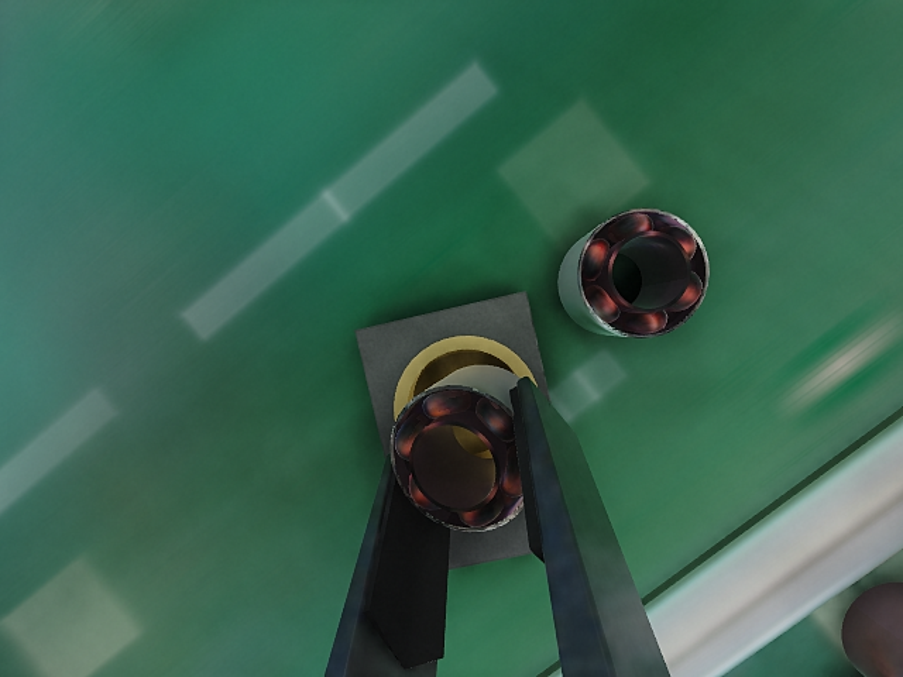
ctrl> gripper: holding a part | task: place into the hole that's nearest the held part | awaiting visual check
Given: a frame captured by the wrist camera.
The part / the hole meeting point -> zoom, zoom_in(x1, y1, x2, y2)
zoom_in(280, 240, 570, 530)
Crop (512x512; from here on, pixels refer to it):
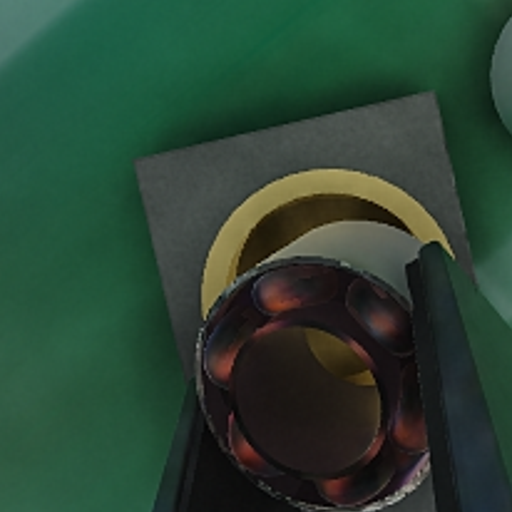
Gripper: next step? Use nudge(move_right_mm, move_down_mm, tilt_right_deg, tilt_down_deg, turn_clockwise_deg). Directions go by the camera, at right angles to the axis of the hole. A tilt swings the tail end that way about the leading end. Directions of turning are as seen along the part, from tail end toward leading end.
nudge(-6.7, -4.2, 16, -5, 0)
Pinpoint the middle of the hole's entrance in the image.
(330, 298)
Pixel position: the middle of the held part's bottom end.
(362, 325)
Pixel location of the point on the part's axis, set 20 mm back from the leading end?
(335, 361)
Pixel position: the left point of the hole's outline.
(224, 297)
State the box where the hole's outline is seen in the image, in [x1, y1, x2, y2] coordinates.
[225, 193, 436, 402]
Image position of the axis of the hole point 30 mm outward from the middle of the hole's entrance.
(329, 334)
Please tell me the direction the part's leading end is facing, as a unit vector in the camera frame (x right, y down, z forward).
[0.32, -0.13, 0.94]
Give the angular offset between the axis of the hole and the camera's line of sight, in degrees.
12
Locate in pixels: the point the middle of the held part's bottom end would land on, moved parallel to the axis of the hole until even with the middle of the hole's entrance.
(360, 317)
